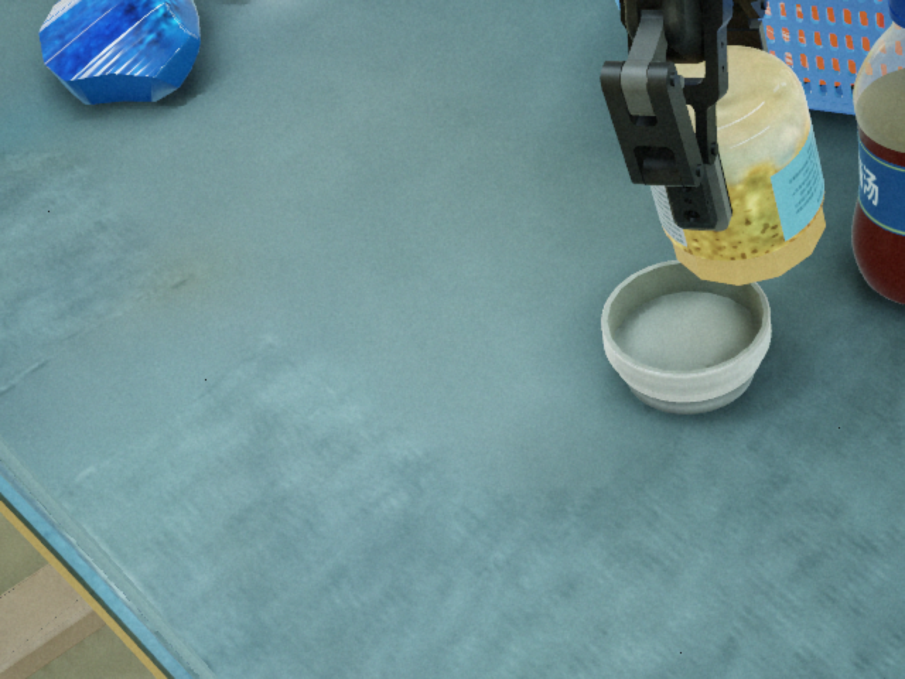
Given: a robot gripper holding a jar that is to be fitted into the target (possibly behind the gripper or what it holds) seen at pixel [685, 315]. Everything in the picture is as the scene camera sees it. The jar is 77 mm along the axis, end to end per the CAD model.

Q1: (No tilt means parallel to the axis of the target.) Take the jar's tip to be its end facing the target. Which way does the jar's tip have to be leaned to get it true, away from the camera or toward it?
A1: Toward
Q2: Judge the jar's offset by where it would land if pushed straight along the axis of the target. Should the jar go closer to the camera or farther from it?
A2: Closer
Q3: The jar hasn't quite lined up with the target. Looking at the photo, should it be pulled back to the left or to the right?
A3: It should be pulled back to the left.
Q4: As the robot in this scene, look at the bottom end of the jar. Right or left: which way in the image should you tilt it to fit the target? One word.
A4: left
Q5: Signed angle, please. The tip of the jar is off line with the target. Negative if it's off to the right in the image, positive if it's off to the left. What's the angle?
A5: -8°
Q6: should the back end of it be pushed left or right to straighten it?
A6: right
